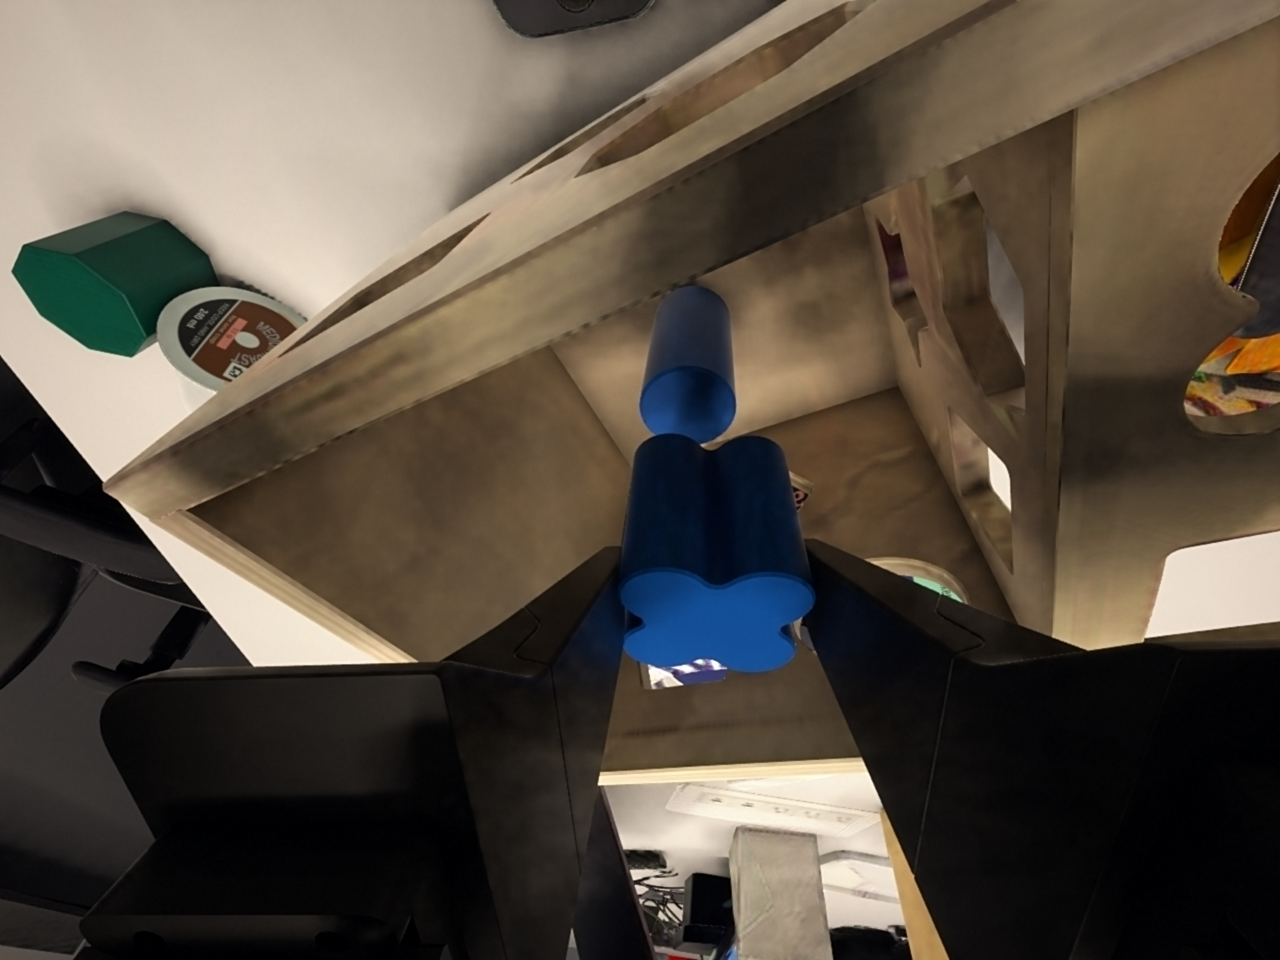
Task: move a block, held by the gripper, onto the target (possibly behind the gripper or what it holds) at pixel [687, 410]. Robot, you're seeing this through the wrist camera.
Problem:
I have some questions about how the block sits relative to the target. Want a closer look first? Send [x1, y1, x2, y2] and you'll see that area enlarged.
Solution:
[500, 270, 900, 670]
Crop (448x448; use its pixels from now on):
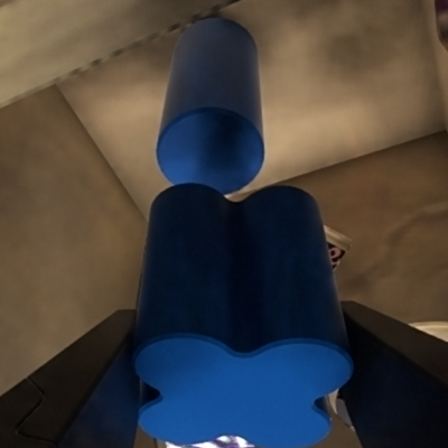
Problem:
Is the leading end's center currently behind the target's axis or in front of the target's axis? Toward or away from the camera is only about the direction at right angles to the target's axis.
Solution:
behind
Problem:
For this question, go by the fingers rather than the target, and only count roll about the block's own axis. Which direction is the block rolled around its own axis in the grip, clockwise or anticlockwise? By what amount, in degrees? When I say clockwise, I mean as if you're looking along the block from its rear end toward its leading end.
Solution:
3° clockwise
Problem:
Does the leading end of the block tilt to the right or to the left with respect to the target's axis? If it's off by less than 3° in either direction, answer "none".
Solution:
none
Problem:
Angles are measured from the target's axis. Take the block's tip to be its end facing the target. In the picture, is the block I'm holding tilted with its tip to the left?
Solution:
Yes
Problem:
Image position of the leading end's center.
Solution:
[230, 245]
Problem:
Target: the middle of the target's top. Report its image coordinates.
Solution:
[209, 157]
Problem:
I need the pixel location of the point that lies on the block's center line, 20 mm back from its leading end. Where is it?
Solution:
[233, 314]
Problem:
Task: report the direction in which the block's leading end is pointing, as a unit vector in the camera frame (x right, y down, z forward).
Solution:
[0.07, -0.68, 0.73]
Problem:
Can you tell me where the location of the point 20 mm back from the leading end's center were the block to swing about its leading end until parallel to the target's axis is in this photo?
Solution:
[230, 314]
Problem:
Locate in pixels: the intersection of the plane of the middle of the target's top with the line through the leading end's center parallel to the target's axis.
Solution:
[231, 165]
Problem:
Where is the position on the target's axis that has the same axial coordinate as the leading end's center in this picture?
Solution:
[205, 236]
